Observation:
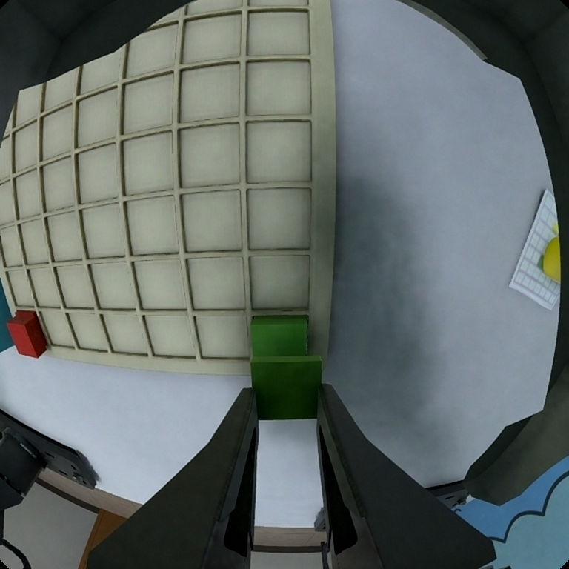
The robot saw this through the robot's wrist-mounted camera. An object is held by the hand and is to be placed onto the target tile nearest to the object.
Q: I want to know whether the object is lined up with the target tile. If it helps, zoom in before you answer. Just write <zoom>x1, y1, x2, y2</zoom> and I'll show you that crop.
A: <zoom>210, 270, 360, 420</zoom>
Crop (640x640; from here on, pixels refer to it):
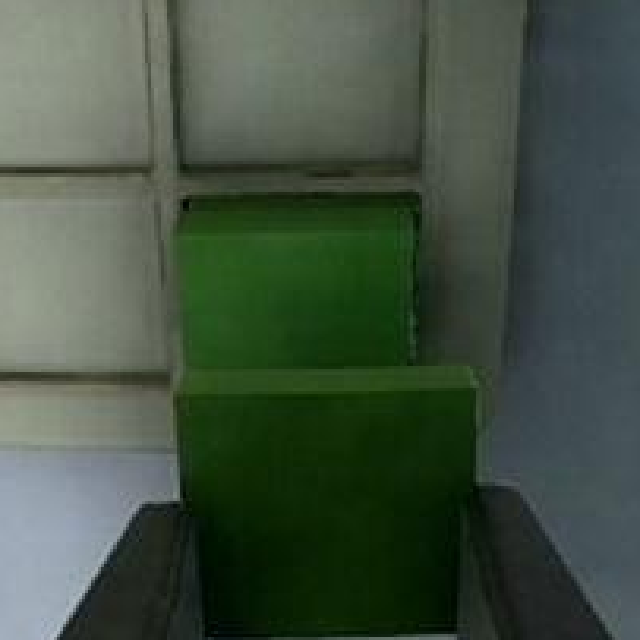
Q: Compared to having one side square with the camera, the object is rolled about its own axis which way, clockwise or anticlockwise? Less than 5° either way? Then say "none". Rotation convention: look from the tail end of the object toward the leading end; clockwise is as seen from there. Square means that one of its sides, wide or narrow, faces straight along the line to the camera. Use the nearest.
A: none
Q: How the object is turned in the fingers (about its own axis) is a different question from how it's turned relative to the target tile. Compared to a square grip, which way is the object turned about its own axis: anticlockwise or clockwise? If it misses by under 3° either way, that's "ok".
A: ok
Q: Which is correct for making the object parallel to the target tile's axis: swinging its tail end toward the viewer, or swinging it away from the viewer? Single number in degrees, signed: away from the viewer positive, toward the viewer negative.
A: 14
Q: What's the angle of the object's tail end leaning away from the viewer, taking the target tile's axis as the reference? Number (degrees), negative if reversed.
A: -14
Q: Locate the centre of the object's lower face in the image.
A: (327, 494)
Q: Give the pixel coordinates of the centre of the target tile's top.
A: (295, 333)
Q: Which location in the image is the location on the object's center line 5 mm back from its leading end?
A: (328, 522)
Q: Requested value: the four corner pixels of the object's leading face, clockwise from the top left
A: (179, 369), (470, 362), (462, 601), (195, 608)
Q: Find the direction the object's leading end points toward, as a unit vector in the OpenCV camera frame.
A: [-0.01, -0.13, 0.99]
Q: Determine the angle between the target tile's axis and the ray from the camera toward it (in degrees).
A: 35
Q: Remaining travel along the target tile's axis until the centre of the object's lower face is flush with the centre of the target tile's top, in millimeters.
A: 25.8 mm
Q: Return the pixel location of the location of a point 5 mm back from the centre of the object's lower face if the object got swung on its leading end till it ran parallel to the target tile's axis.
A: (328, 532)
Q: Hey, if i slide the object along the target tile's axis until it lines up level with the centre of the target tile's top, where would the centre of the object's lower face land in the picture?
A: (322, 333)
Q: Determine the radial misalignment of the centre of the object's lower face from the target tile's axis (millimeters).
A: 2.8
